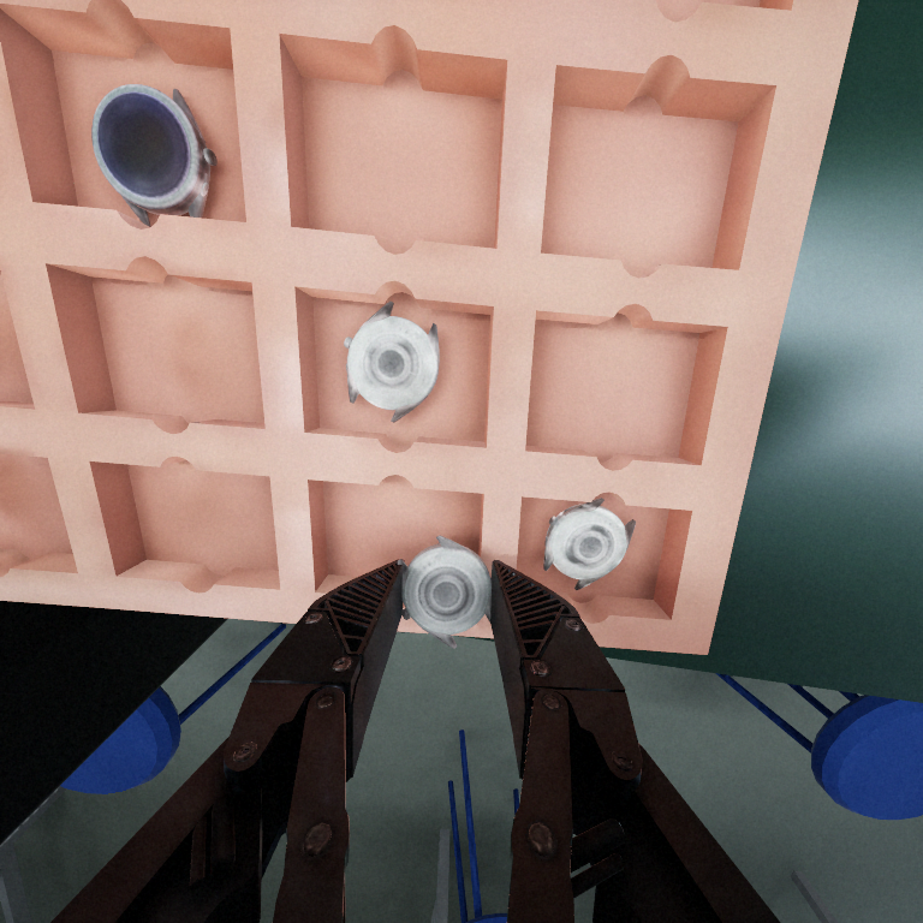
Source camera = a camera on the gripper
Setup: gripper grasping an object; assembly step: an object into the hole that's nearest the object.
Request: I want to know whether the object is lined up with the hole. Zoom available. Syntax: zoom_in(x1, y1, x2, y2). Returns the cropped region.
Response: zoom_in(230, 370, 660, 800)
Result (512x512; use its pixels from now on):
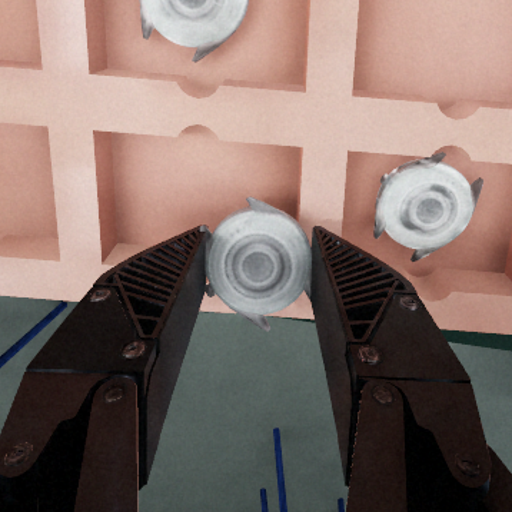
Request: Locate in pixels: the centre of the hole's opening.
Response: (199, 207)
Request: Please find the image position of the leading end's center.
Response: (259, 254)
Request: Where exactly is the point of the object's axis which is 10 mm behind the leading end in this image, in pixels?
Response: (258, 266)
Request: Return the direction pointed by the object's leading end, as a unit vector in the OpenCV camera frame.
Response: [0.00, -0.05, 1.00]
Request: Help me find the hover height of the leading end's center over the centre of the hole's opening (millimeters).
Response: 8.0
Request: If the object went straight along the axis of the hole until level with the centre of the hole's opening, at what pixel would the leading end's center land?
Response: (260, 243)
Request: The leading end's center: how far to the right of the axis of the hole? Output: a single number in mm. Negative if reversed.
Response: 28.0
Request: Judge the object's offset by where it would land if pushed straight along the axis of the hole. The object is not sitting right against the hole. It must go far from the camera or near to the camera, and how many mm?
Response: Near to the camera, by 10.6 mm.
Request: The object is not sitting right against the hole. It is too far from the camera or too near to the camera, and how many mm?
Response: Too far from the camera, by 10.6 mm.
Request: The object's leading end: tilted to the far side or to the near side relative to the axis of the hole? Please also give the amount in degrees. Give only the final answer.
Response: 10° to the far side
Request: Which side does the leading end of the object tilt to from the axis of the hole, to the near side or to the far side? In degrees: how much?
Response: 10° to the far side
